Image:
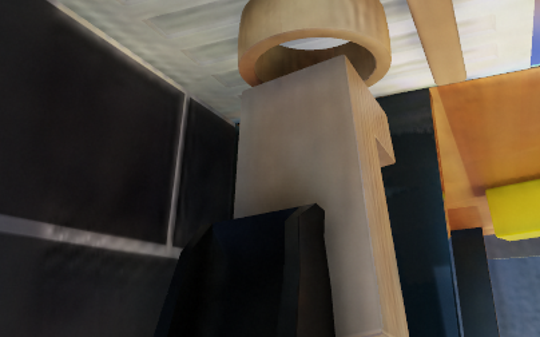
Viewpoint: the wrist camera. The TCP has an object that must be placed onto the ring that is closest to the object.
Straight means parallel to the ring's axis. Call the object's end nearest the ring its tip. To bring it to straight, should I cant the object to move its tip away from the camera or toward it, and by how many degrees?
Tip toward the camera, 12°

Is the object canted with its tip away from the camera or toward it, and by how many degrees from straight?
Tip away from the camera, 12°

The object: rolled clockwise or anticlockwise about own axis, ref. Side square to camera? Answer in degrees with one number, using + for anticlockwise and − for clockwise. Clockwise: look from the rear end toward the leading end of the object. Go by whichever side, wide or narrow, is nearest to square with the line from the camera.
+23

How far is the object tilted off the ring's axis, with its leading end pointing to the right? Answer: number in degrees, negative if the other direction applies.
-1

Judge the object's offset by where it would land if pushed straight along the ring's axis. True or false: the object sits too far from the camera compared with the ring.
True

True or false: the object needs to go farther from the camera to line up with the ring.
False
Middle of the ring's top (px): (315, 68)
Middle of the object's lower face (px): (317, 102)
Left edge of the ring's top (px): (238, 72)
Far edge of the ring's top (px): (317, 99)
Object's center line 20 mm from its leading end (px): (323, 173)
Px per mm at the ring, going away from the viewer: 1.8
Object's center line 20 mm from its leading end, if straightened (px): (321, 180)
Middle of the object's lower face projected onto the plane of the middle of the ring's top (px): (316, 78)
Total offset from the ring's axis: 0.57 cm
